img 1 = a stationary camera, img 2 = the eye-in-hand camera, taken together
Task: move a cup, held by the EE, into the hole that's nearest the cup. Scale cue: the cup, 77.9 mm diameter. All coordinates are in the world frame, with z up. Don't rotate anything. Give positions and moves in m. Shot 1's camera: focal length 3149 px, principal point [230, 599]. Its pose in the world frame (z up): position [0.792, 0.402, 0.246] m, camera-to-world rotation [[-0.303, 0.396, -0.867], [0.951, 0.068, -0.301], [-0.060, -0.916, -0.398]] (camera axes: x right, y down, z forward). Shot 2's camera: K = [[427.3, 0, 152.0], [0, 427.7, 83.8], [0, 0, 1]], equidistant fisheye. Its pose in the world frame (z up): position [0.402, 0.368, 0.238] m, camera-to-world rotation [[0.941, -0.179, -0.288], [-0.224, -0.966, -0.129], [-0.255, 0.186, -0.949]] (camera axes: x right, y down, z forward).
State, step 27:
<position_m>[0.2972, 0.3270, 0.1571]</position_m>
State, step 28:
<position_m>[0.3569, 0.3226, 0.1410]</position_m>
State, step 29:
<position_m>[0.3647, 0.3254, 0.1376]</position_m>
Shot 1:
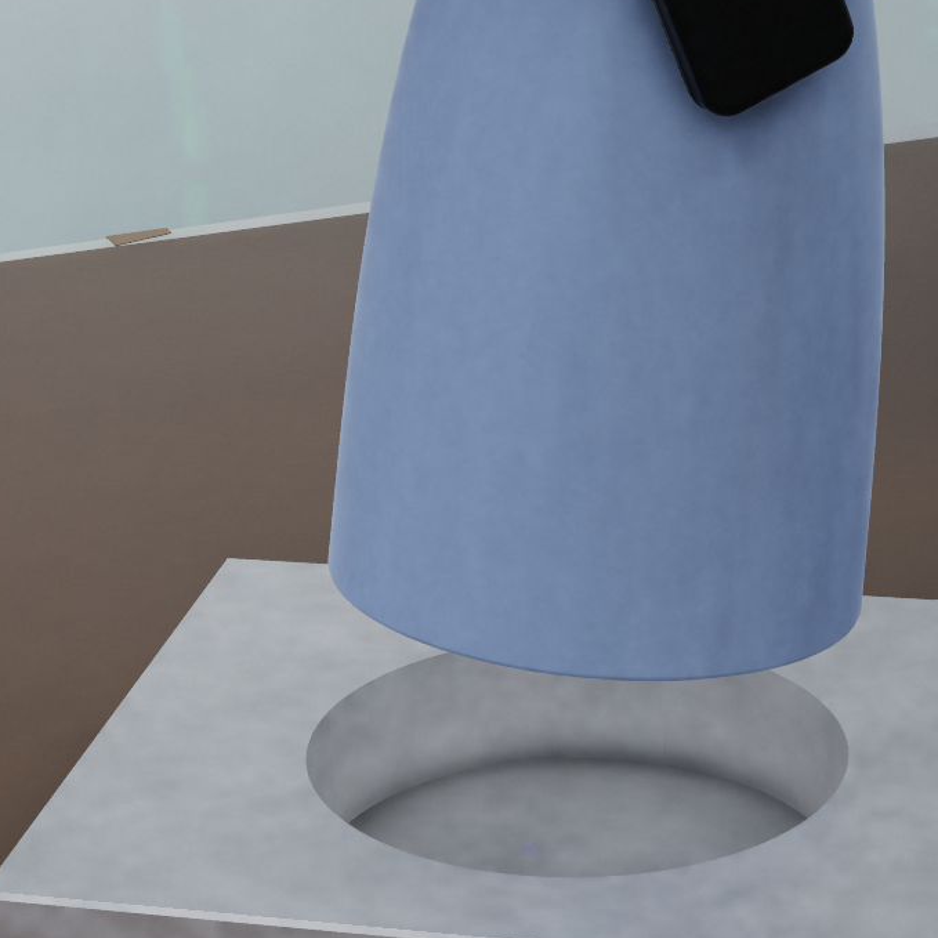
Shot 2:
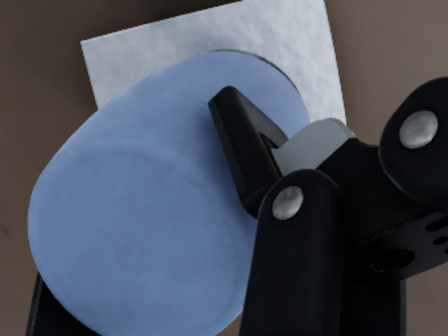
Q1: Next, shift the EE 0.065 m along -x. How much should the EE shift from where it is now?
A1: [-0.0650, 0.0000, 0.0000]
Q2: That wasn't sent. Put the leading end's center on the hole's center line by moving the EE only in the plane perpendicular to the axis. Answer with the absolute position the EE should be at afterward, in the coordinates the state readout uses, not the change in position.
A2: [0.3632, 0.3219, 0.1376]
